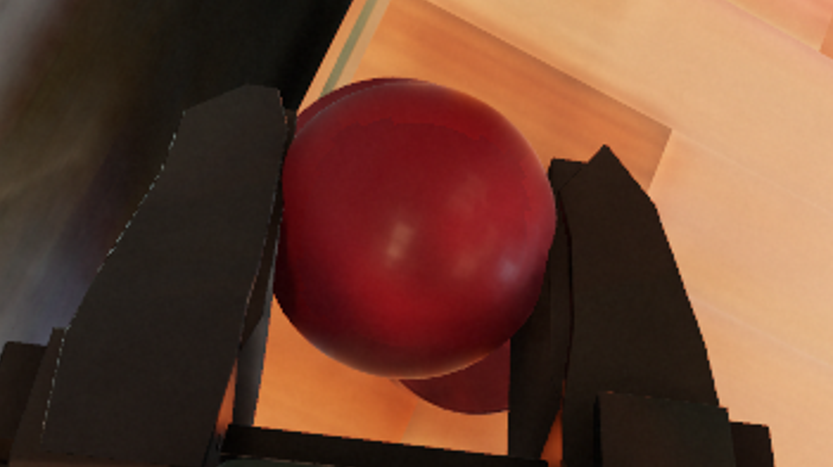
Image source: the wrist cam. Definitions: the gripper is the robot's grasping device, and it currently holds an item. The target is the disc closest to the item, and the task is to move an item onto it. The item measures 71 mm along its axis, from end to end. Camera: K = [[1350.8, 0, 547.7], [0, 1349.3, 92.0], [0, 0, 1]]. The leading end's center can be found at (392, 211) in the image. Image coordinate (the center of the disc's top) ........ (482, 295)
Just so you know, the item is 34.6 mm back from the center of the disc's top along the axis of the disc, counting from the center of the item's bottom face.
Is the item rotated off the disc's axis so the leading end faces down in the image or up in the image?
up
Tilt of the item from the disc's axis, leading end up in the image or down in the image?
up
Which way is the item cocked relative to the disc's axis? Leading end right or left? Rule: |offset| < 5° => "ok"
right
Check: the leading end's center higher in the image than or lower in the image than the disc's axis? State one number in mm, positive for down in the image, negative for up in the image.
-9.7
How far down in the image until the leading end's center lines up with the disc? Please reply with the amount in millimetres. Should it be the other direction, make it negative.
9.7
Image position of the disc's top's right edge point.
(591, 298)
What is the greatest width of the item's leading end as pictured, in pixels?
272 px
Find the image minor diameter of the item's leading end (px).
267 px
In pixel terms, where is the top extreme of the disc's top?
(483, 180)
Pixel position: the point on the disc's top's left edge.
(366, 293)
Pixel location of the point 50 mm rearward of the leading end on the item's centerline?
(409, 227)
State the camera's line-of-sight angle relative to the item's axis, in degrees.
3°
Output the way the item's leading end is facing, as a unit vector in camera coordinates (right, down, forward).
[-0.15, 0.05, 0.99]
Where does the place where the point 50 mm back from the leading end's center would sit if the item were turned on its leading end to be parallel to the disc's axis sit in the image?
(490, 160)
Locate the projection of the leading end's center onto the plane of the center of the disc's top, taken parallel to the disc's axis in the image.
(348, 235)
